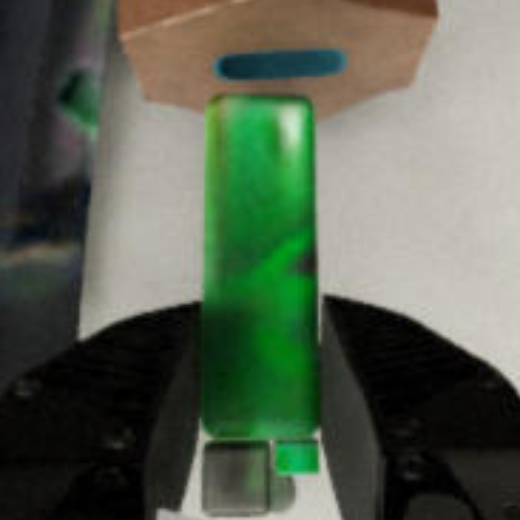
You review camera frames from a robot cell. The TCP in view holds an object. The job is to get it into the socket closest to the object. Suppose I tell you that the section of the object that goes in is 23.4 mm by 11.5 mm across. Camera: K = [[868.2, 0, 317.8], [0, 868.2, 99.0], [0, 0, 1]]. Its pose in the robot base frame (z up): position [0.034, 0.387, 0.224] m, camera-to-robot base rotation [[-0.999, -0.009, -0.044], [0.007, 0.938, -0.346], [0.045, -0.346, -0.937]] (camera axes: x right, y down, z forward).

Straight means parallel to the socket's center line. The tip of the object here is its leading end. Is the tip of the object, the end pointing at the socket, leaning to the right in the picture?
Yes
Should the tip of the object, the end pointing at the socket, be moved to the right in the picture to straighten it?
No
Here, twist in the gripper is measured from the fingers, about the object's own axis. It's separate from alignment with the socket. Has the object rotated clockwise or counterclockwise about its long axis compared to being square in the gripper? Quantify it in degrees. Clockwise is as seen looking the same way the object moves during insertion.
clockwise, 2 degrees
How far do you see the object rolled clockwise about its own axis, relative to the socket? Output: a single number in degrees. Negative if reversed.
+2
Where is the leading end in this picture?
(260, 97)
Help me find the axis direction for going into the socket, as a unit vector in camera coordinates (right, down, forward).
[-0.08, -0.94, 0.34]
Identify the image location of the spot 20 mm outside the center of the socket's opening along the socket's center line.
(286, 155)
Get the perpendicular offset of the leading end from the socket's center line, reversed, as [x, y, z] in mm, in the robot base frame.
[-4.6, -0.3, 2.5]
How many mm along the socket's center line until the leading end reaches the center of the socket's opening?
6 mm
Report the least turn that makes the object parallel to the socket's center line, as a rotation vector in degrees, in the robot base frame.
[4, 0, 4]
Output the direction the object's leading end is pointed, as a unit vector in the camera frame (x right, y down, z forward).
[0.00, -0.96, 0.28]
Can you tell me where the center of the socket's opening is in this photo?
(280, 65)
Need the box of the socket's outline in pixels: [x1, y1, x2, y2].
[217, 48, 343, 80]
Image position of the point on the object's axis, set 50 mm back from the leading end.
(257, 340)
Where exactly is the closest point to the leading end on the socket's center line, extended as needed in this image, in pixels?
(282, 91)
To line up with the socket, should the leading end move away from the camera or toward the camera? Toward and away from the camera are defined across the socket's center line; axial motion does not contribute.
toward
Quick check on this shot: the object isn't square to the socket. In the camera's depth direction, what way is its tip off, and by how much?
Toward the camera, 4°
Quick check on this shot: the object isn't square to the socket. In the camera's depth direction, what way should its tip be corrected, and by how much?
Away from the camera, 4°
